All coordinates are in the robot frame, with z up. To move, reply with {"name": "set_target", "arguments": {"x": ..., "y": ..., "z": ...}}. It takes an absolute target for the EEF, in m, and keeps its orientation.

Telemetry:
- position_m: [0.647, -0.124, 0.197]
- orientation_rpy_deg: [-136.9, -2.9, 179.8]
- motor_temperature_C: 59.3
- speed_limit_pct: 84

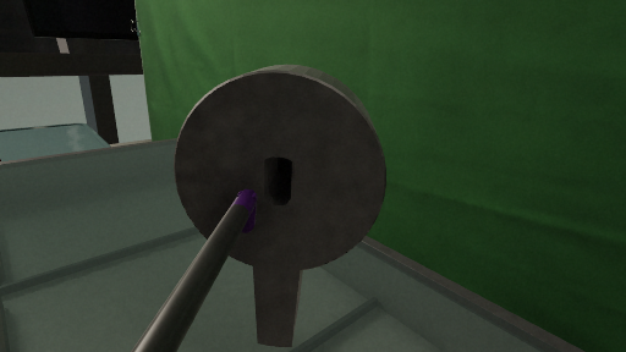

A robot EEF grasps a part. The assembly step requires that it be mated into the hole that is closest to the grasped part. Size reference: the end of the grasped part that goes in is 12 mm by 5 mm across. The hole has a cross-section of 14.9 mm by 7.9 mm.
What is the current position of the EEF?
[0.647, -0.124, 0.197]
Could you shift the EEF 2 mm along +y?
{"name": "set_target", "arguments": {"x": 0.647, "y": -0.122, "z": 0.197}}
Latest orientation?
[-136.9, -2.9, 179.8]
